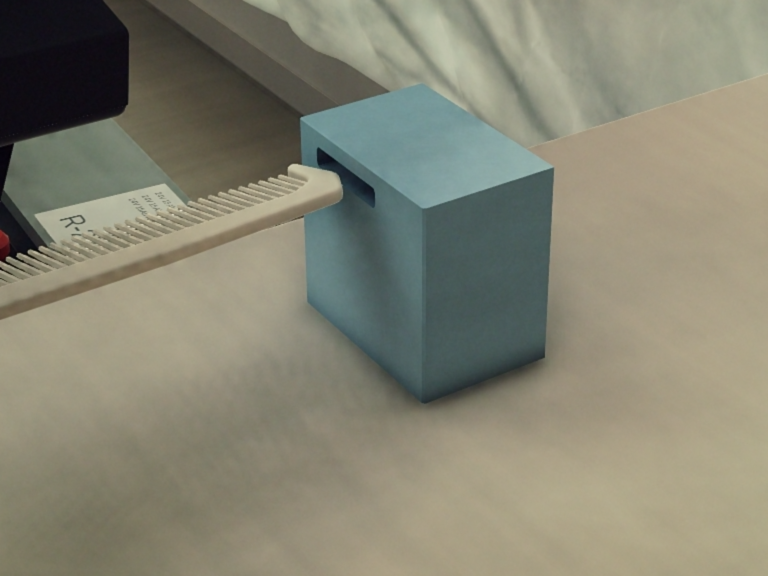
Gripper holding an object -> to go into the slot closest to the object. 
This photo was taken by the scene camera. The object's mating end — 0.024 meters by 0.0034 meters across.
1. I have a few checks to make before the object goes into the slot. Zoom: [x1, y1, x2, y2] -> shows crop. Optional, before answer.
[0, 60, 470, 530]
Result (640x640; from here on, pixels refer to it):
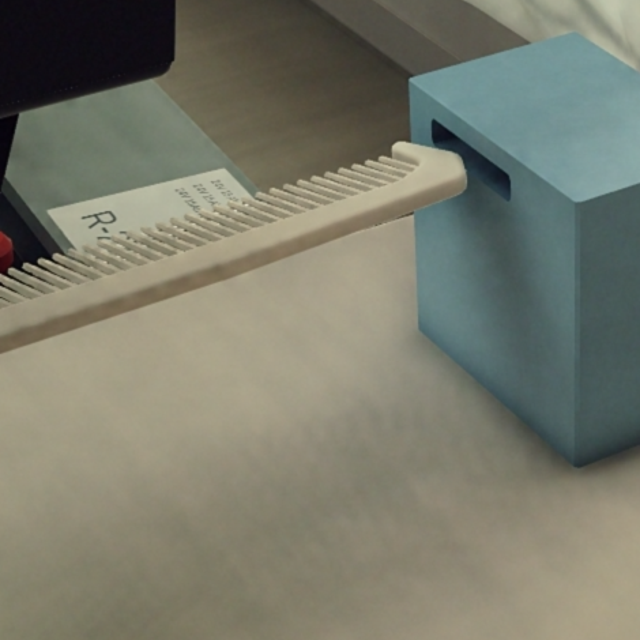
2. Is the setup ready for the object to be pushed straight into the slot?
No. Twist the object 8° clockwise, as seen from its tail end. Then slide it straight in.
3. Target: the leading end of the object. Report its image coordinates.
(458, 160)
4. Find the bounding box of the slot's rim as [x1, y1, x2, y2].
[430, 116, 511, 203]
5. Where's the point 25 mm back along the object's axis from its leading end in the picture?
(328, 200)
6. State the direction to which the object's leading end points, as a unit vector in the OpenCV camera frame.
[0.84, -0.29, 0.45]
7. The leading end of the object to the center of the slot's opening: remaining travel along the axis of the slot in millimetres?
2.3 mm
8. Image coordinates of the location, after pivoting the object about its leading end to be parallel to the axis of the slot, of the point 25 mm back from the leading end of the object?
(328, 199)
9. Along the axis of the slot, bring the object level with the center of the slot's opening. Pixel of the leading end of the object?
(469, 156)
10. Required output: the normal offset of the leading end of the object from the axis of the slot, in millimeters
0.5
